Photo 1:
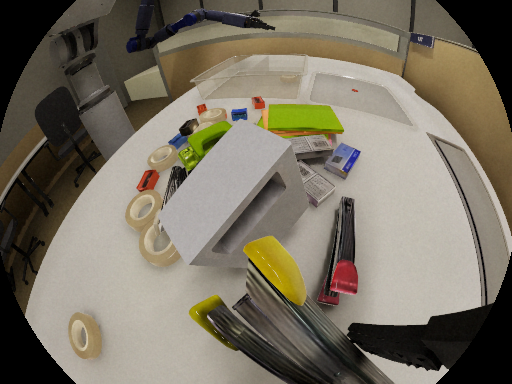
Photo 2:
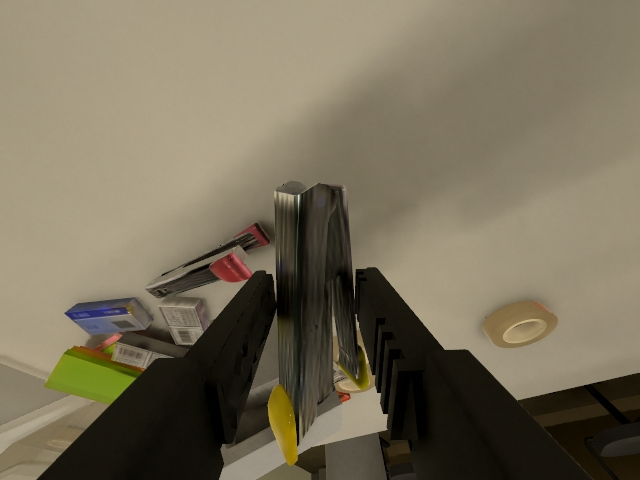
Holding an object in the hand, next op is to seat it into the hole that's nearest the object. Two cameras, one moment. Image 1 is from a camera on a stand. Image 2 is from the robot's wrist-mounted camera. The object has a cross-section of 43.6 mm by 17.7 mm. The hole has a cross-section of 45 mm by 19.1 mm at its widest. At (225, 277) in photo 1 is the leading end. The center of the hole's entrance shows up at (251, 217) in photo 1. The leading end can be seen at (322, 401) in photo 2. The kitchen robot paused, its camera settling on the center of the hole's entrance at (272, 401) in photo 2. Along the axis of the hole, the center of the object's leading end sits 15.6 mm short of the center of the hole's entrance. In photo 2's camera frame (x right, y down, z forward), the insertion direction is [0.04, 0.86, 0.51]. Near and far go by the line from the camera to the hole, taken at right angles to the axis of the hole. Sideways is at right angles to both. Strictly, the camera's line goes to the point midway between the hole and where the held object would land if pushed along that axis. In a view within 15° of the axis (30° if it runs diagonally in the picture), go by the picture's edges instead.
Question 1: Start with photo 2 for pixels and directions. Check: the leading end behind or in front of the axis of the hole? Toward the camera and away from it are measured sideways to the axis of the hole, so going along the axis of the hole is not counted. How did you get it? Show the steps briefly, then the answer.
Photo 2: leading end at (322, 401), hole at (272, 401)
Photo 1: leading end at (225, 277), hole at (251, 217)
Let g be the gap along the axis, d the offset away from photo 2's camera, and s the offset to the right in photo 2
s ≈ 21.9 mm
In photo 2 it looks -11.4 mm out along the axis: 0.4 g + 0.9 d - 0.19 s = -11.4
In photo 1 it looks 7.5 mm out along the axis: 0.89 g + 0.45 d + 0.01 s = 7.5
Solving: g = 15.8 mm, d = -15.1 mm
=> In front
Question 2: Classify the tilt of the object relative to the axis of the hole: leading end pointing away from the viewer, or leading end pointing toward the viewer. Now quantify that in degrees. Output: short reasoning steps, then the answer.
If it were straight, the object would be seen about 20° from end-on
It's seen about 29° from end-on
Its back end leans 29 - 20 = 9° away from the viewer, so its leading end points toward the viewer
=> Toward, 9 deg
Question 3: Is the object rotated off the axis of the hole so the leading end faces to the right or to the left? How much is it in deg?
Left, 3 deg
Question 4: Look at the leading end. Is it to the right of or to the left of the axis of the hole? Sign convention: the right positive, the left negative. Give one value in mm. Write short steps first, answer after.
Leading end at (322, 401), hole at (272, 401)
Gap along the axis ≈ 15.6 mm
Pushed straight in, it lands at (323, 416)
Its miss has a component of 47.9 px to the right
Scale that way ≈ 2.18 px/mm
Offset = 47.9 / 2.18 = 22.0 mm
=> 22.0
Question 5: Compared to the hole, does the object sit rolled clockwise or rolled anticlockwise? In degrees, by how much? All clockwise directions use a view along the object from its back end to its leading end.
Anticlockwise, 15 deg
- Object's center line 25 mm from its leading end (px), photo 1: (274, 327)
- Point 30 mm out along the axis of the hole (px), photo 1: (302, 261)
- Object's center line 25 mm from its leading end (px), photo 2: (320, 361)
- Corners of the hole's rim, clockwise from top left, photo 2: (224, 401), (308, 364), (320, 401), (224, 451)
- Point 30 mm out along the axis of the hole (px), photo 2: (261, 370)
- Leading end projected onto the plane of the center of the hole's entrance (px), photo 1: (201, 248)
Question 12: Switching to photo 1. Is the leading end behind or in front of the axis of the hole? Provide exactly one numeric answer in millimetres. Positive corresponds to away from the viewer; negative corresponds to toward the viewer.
-10.3
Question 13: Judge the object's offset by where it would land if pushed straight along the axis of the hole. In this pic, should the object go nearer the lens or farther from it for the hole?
Farther
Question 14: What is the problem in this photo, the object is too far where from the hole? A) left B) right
A
